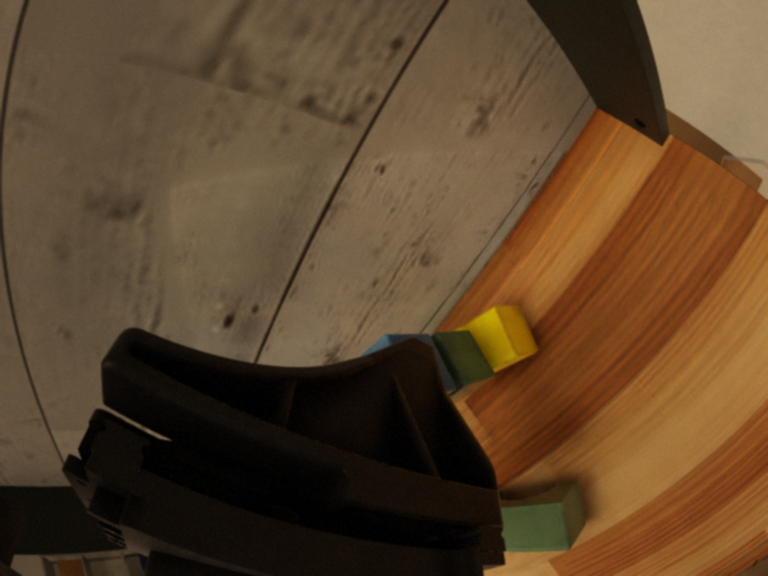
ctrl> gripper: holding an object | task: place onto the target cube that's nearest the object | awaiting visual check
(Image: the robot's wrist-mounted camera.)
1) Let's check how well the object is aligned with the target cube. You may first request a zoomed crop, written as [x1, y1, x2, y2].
[350, 280, 510, 440]
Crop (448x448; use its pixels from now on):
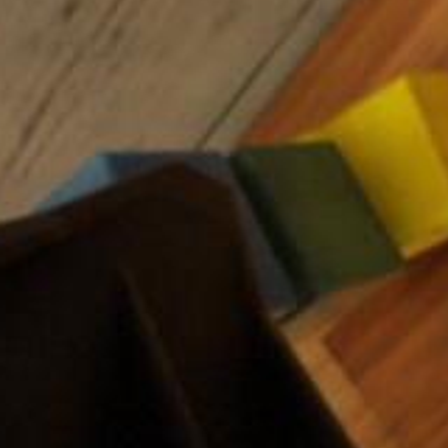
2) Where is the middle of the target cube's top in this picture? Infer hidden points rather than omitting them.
(224, 262)
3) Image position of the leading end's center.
(202, 266)
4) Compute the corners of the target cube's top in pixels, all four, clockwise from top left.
(136, 234), (239, 142), (325, 294), (208, 376)
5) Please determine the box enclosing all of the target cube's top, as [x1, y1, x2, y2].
[136, 142, 325, 376]
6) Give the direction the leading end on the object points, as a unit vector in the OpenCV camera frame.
[0.71, 0.09, 0.70]
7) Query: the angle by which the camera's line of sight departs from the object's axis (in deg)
40°
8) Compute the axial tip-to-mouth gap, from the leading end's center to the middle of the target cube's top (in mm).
3.7 mm
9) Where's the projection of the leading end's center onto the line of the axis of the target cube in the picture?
(210, 265)
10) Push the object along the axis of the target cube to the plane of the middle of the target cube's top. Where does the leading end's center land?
(216, 264)
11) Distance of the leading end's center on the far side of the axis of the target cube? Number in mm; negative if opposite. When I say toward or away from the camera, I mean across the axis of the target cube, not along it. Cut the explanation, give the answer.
1.6
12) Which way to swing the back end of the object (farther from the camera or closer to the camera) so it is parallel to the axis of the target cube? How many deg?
Farther, 1°
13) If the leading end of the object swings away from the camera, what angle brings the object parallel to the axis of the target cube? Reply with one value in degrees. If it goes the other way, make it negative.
-1
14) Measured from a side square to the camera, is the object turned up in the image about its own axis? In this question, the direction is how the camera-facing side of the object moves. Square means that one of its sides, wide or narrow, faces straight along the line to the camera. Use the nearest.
Yes
